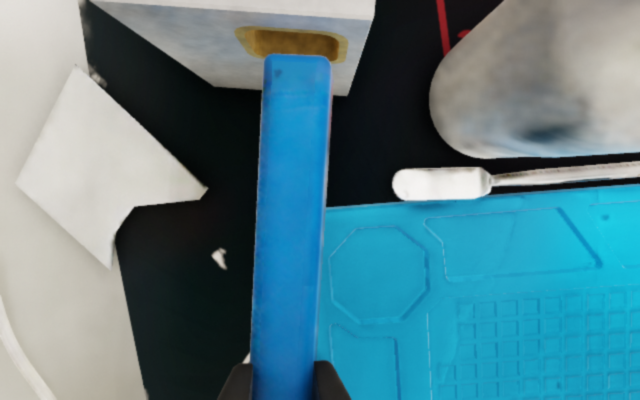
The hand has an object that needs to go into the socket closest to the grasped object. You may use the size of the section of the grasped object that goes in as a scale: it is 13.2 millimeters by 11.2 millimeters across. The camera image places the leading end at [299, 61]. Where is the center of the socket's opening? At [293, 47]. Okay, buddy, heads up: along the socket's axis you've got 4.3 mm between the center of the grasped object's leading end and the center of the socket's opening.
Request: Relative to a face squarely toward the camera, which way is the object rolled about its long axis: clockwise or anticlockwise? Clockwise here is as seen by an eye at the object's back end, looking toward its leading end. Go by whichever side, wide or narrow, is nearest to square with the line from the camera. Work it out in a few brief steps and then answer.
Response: Across its leading end, its midline runs from [268, 61] to [331, 61]
Square to the camera, that would run from [267, 58] to [331, 64]
So it's rolled about 11° anticlockwise
Final answer: Anticlockwise
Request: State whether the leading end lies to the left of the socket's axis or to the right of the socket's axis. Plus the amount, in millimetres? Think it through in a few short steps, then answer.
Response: Leading end at [299, 61], socket at [293, 47]
Gap along the axis ≈ 4.3 mm
Pushed straight in, it lands at [301, 39]
Its miss has a component of 7.0 px to the right
Scale that way ≈ 4.89 px/mm
Offset = 7.0 / 4.89 = 1.4 mm
Final answer: 1.4 mm right
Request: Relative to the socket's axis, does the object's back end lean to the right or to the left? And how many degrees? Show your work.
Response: Leading end at [299, 61]
50 mm back along its center line: [286, 316]
If it were straight, that would be at [284, 301]
The difference has a component of 2.1 px to the right
At about 4.93 px/mm, that's 2.1 / 4.93 = 0.4 mm
Its back end leans asin(0.4 / 50) = 0° that way
Final answer: 0°
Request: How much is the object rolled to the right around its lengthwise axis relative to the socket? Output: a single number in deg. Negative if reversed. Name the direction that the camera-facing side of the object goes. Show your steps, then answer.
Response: Across its leading end, its midline runs from [268, 61] to [331, 61]
Matched to the socket, that would run from [267, 60] to [331, 63]
So it's rolled about 6° to the left
Final answer: -6
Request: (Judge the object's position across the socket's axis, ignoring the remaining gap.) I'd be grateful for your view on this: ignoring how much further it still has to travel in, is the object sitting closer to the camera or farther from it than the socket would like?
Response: closer
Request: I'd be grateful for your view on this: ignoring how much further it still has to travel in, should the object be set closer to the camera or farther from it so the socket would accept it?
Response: farther
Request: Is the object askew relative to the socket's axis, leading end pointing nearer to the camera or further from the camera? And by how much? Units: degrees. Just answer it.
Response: 9° further
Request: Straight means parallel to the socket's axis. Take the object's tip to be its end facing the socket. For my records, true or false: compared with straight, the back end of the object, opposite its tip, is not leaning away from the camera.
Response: True
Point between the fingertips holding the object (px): [282, 381]
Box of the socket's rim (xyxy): [244, 30, 339, 61]
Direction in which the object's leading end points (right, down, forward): [0.05, -1.00, 0.05]
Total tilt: 9°
